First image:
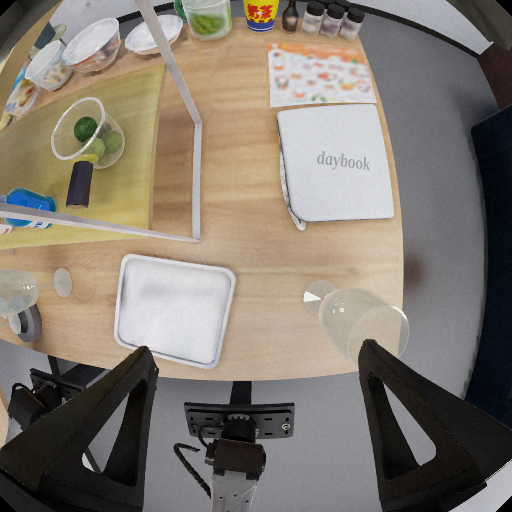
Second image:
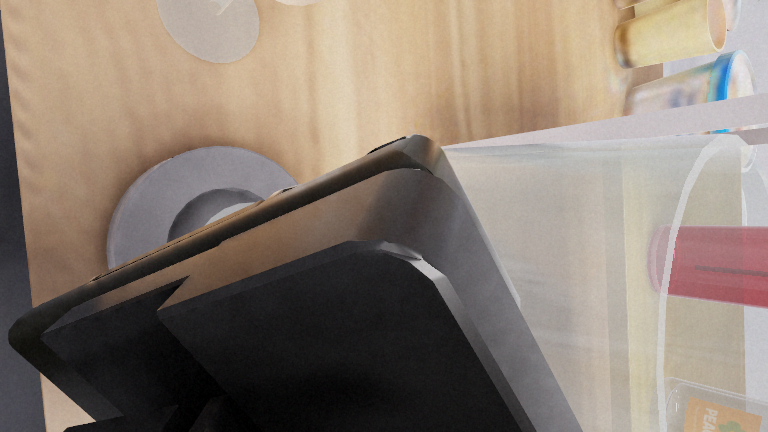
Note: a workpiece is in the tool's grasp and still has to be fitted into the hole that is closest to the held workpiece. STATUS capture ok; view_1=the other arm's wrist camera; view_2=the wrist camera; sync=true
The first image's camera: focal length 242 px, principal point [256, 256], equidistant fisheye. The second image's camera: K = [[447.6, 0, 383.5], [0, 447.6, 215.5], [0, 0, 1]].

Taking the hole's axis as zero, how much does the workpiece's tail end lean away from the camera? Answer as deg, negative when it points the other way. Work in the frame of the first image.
+1
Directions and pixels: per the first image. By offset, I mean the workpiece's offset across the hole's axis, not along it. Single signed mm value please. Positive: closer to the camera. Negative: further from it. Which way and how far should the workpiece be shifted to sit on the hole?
-6.4
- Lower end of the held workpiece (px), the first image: [14, 321]
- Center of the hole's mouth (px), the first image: [20, 319]
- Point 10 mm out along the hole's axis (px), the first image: [17, 320]
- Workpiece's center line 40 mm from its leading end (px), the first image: [1, 325]
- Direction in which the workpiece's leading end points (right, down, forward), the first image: [0.02, -0.02, 1.00]
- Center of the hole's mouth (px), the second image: [230, 246]
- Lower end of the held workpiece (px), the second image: [252, 261]
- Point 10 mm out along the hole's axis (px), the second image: [237, 248]
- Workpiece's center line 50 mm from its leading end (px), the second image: [297, 268]
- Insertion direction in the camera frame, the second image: [-0.62, 0.00, 0.79]
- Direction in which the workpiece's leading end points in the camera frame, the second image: [-0.62, 0.02, 0.79]
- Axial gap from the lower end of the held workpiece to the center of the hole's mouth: 24.4 mm
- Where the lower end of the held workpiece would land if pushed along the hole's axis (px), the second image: [235, 257]
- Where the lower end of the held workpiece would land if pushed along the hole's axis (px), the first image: [21, 319]
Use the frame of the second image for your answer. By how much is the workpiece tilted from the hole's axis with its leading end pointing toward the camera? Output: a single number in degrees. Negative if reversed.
-1
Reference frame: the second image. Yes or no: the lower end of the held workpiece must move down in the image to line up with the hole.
No
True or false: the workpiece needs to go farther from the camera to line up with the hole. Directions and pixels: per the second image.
False
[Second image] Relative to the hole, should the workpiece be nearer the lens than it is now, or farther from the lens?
Nearer
